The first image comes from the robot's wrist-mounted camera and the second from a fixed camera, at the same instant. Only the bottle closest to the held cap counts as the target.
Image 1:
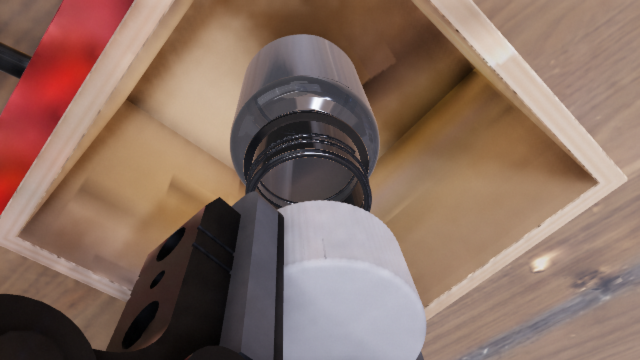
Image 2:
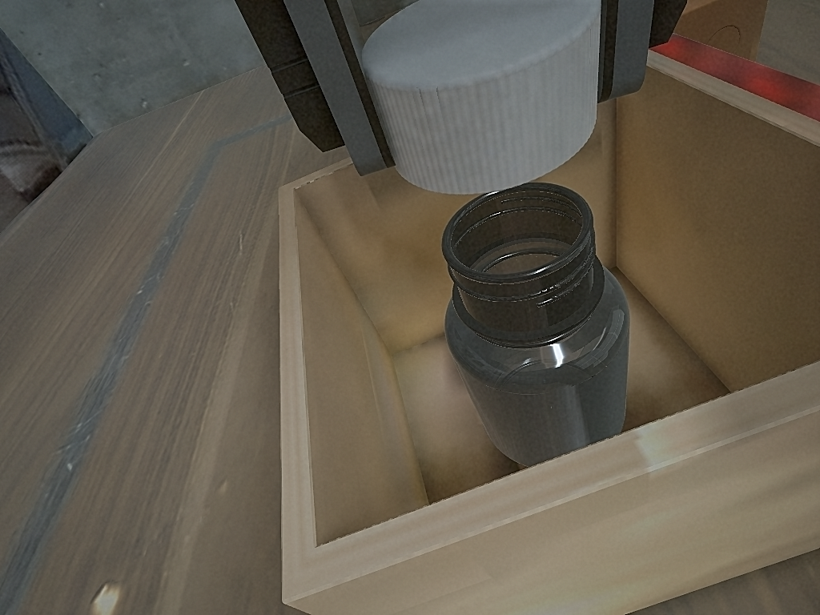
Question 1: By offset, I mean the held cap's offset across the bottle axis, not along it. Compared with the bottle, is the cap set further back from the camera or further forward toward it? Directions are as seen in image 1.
Further back
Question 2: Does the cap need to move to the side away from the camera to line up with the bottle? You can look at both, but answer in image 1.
No
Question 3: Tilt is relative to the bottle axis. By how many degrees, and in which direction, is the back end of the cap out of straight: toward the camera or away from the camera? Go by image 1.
5°, toward the camera
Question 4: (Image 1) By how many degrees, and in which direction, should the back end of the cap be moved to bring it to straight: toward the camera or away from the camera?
5°, away from the camera
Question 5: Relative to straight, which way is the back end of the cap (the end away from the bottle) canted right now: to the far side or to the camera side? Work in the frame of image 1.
Camera side
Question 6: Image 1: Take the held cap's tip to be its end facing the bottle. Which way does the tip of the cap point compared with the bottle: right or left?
Left
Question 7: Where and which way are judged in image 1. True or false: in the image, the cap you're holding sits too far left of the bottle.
False
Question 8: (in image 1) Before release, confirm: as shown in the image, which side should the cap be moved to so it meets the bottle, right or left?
Left
